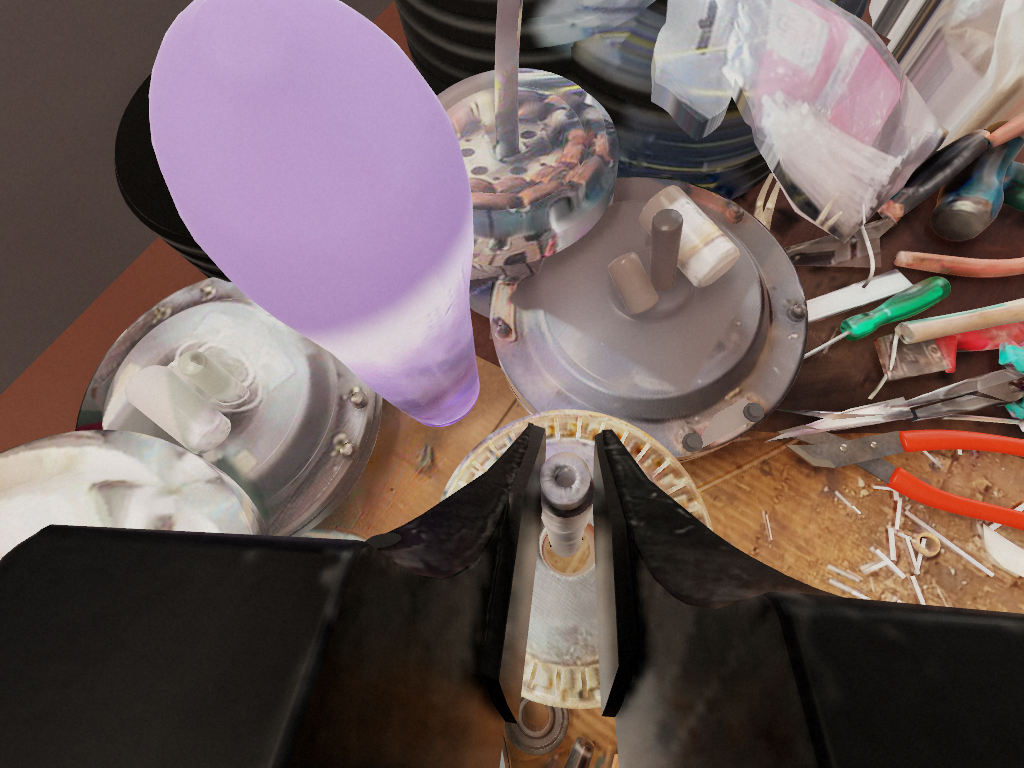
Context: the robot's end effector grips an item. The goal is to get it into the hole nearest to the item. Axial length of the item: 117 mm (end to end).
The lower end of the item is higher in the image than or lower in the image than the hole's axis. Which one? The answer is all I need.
higher
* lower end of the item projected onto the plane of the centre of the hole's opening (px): (565, 541)
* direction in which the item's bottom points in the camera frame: [0.10, 0.41, 0.91]
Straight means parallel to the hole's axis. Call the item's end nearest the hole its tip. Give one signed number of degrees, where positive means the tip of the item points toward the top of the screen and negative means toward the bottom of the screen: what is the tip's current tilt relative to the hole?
-5
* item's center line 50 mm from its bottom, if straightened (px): (566, 535)
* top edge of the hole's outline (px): (568, 513)
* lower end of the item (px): (565, 541)
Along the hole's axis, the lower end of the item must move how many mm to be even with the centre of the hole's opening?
Can't tell exactly when looking along the axis: about 0 to 13 mm. A side view would help.
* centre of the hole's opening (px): (569, 545)
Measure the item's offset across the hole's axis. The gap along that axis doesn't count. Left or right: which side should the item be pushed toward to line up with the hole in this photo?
right
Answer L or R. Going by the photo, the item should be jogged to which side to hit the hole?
R
